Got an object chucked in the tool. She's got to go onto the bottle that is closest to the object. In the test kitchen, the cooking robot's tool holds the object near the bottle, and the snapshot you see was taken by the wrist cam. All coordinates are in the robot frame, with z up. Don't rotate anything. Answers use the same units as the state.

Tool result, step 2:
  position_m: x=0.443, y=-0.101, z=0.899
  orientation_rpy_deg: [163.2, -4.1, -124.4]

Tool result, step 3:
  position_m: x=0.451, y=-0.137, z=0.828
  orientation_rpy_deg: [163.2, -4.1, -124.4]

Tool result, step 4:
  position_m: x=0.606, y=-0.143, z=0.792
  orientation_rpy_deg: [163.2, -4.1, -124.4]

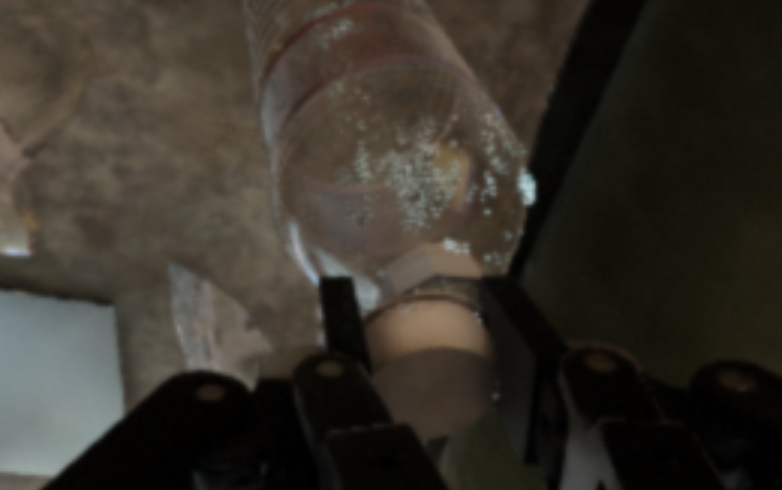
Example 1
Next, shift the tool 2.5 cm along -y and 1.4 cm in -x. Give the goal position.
x=0.592, y=-0.168, z=0.792
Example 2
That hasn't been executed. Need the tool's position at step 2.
x=0.443, y=-0.101, z=0.899
